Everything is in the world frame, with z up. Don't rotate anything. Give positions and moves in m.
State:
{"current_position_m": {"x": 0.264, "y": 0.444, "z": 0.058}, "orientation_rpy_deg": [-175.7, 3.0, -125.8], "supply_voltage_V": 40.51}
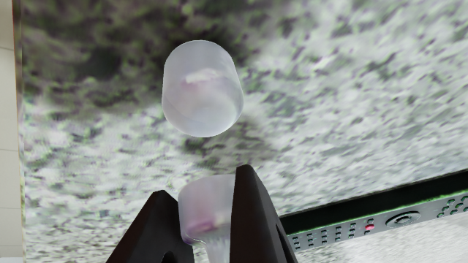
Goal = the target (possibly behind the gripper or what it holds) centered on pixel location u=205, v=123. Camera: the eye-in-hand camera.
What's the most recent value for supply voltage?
40.51 V

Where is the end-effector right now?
{"x": 0.264, "y": 0.444, "z": 0.058}
